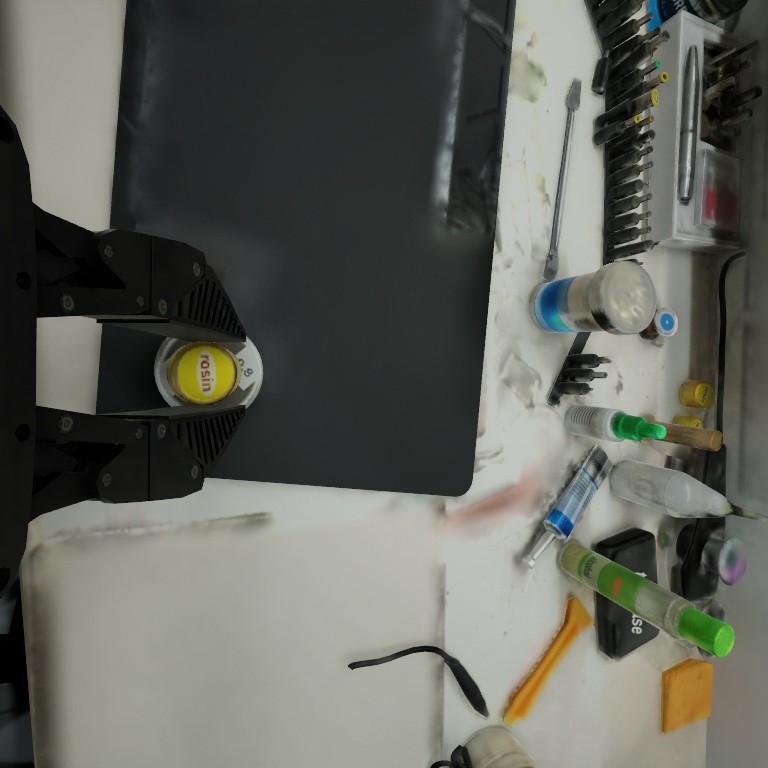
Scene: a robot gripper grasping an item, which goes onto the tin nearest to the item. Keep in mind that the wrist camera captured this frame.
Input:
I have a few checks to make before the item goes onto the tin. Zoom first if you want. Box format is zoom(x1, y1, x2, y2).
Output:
zoom(110, 330, 250, 470)
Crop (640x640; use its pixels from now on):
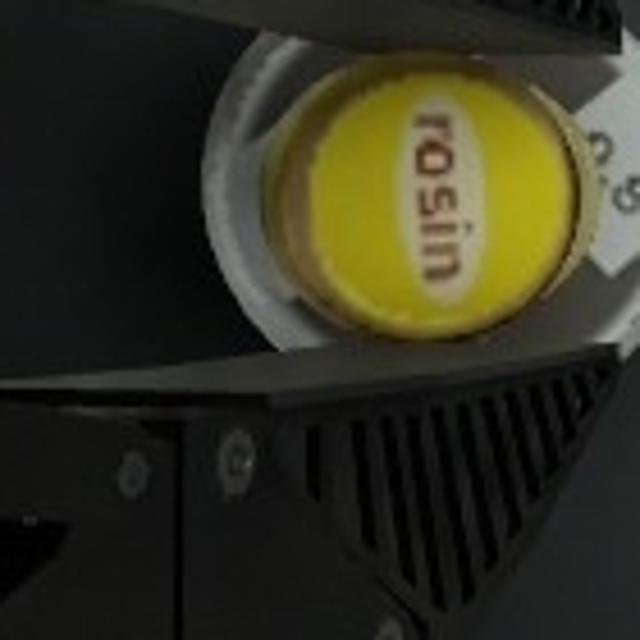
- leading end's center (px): [414, 198]
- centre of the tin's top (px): [473, 195]
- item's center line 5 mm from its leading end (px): [429, 197]
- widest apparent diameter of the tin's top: 245 px
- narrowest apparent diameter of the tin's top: 225 px
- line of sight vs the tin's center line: 1 degree
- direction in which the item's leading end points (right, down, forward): [-0.64, -0.01, 0.77]
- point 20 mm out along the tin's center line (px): [476, 198]
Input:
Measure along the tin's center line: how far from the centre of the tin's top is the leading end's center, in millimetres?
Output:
Unclear from nearly end-on: roughly 13 to 39 mm. A look from the side would help.
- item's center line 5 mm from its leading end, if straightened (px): [414, 199]
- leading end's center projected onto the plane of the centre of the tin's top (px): [416, 193]
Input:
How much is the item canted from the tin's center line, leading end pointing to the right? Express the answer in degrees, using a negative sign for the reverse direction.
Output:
-17
